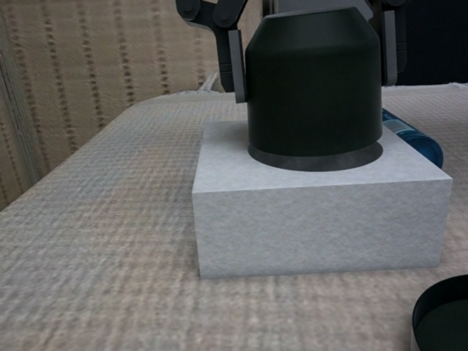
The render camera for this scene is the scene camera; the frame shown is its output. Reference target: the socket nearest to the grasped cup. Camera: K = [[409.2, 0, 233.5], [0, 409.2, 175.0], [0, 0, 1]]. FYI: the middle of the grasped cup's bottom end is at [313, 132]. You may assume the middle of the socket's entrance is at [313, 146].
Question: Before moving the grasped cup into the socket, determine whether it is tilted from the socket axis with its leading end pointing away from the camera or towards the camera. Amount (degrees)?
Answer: away, 1 degree
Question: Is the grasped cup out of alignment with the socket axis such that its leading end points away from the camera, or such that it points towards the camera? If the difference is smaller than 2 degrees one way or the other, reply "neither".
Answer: neither
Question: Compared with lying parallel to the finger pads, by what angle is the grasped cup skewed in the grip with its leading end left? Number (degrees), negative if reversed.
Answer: 0
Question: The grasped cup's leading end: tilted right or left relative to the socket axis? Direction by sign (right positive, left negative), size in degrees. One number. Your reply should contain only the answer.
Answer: 3
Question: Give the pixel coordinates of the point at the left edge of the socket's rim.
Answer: [248, 146]
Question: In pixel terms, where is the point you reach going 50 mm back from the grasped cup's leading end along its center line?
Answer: [310, 44]
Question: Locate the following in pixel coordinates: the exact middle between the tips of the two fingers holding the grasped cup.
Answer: [312, 95]
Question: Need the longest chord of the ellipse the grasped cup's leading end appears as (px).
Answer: 134 px
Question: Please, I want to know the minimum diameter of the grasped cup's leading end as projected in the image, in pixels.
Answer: 42 px
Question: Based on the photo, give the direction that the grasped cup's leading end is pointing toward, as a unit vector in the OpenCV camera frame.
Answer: [0.11, 0.91, 0.39]
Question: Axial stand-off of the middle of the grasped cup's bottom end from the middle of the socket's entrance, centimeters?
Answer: 0.81 cm
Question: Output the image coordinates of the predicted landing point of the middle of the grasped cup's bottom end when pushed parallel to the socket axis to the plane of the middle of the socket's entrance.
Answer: [313, 146]
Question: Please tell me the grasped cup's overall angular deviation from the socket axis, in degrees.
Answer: 3 degrees
